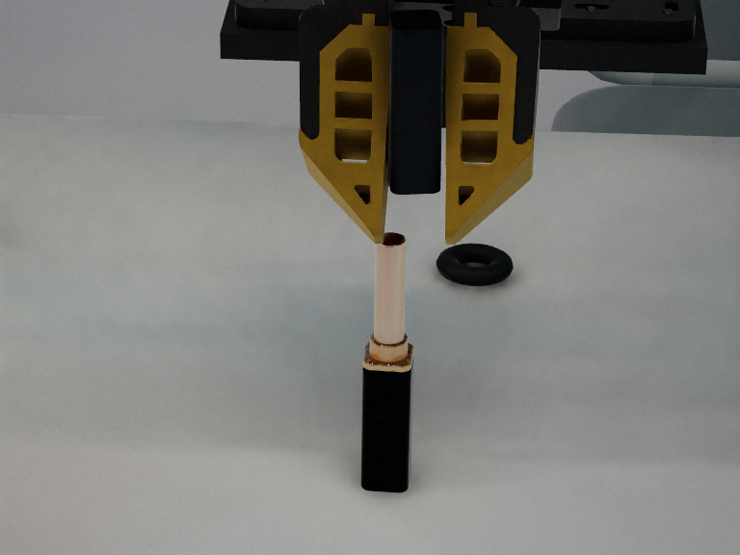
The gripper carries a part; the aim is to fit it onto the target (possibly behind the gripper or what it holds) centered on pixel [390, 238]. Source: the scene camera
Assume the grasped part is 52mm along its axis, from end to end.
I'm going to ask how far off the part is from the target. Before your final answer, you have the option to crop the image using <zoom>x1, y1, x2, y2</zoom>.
<zoom>370, 80, 580, 290</zoom>
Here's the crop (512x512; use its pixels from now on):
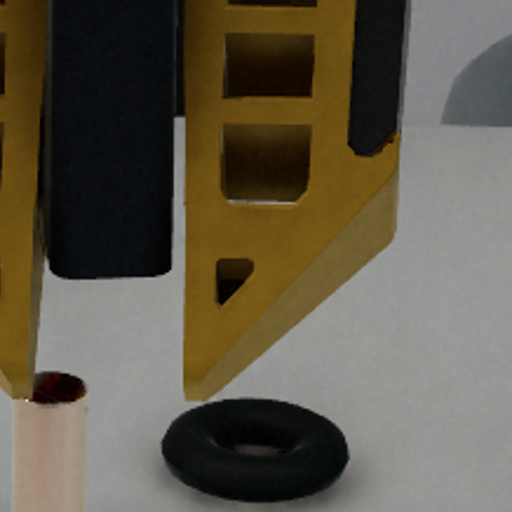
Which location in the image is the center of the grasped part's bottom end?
[107, 250]
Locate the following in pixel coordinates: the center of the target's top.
[50, 387]
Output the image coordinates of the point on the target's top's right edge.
[89, 388]
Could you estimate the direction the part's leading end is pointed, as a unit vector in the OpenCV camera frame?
[0.00, 0.87, 0.48]
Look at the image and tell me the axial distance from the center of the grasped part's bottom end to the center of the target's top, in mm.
18 mm
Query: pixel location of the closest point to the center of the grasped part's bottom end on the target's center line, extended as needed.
[53, 256]
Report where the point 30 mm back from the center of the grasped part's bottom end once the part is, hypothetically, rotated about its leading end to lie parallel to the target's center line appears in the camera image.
[113, 21]
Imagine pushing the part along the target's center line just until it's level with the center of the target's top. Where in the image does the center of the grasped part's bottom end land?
[104, 381]
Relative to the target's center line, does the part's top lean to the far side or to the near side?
near side
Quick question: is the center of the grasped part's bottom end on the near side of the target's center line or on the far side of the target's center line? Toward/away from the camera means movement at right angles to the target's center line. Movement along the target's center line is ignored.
far side
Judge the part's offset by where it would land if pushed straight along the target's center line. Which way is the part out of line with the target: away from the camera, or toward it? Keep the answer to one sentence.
It is out of line away from the camera.
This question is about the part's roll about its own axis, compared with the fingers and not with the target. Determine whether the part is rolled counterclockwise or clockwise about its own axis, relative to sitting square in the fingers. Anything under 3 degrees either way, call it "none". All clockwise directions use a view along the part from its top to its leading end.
counterclockwise
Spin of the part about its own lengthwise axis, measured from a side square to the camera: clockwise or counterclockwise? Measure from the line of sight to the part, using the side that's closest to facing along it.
counterclockwise
